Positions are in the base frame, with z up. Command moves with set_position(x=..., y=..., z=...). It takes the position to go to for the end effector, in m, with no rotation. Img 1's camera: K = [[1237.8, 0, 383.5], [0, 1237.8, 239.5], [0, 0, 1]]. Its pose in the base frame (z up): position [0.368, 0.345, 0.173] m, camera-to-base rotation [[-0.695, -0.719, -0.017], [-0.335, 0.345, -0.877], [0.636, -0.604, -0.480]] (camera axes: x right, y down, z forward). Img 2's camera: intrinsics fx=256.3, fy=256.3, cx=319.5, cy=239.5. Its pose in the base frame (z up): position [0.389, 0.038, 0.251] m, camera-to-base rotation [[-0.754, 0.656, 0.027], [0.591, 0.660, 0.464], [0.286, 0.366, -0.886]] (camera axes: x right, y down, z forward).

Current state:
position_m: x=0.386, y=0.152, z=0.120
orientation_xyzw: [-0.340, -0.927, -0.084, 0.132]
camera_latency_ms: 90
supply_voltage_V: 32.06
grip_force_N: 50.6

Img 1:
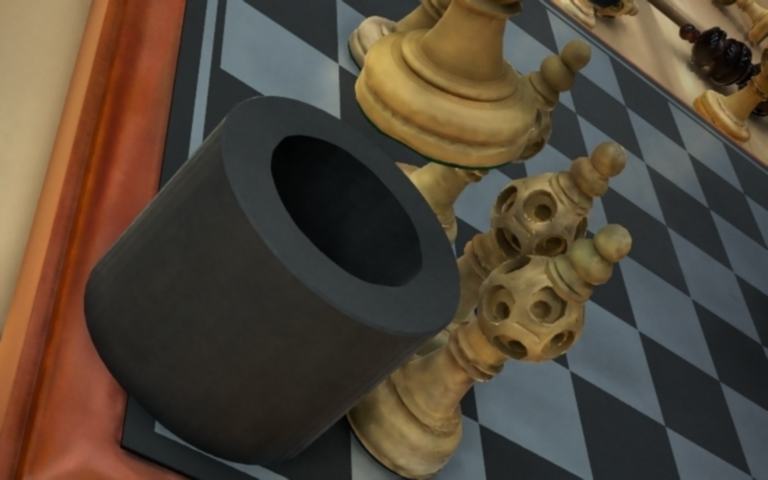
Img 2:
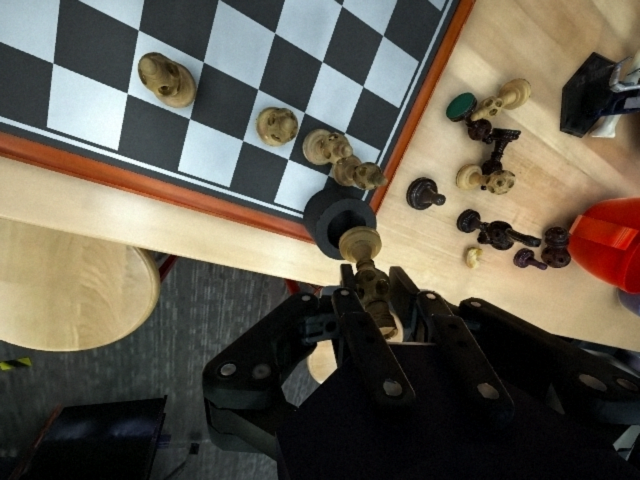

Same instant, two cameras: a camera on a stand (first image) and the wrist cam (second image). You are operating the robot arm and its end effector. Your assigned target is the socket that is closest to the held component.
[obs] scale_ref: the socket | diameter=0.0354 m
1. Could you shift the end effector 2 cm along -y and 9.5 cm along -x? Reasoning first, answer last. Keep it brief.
Now at x=0.386, y=0.152, z=0.120
Move by x=-0.095, y=-0.020, z=0.000
x: 0.386 - 0.095 = 0.291
y: 0.152 - 0.020 = 0.132
z: 0.120 + 0.000 = 0.120
=> set_position(x=0.291, y=0.132, z=0.120)
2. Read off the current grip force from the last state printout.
50.6 N
